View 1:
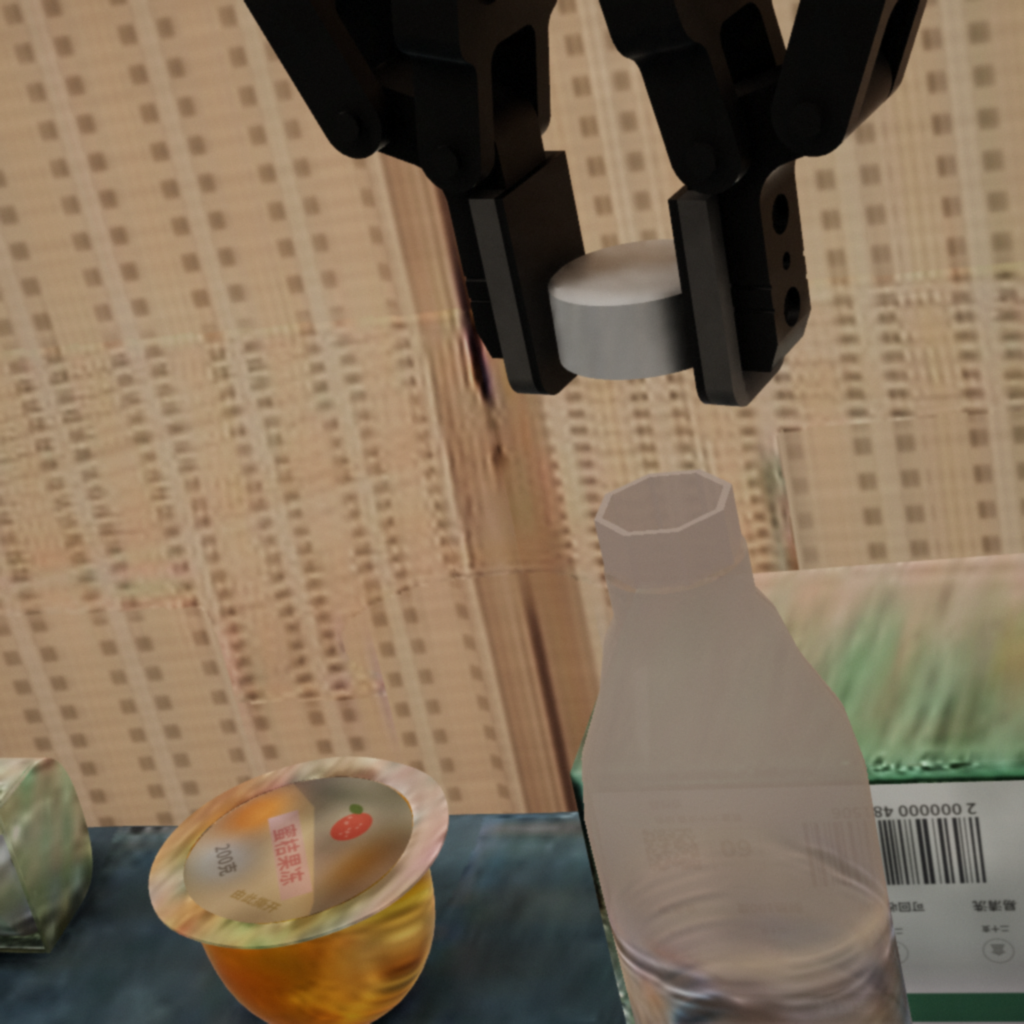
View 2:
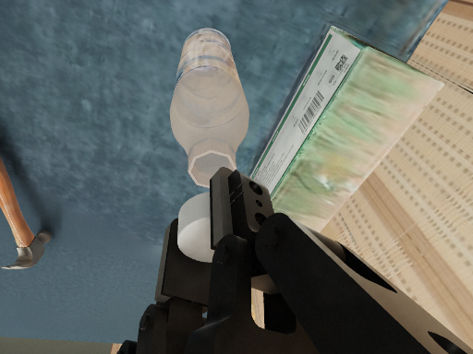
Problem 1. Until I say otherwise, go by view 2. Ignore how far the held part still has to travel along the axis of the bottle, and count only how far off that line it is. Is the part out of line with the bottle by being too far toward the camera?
No
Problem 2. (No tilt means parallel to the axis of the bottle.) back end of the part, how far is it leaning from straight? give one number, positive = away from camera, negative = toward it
+3°
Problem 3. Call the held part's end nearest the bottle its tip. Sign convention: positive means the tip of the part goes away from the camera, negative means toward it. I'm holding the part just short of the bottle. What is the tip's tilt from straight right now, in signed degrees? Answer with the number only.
-3
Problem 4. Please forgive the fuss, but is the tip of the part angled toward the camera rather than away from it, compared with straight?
Yes
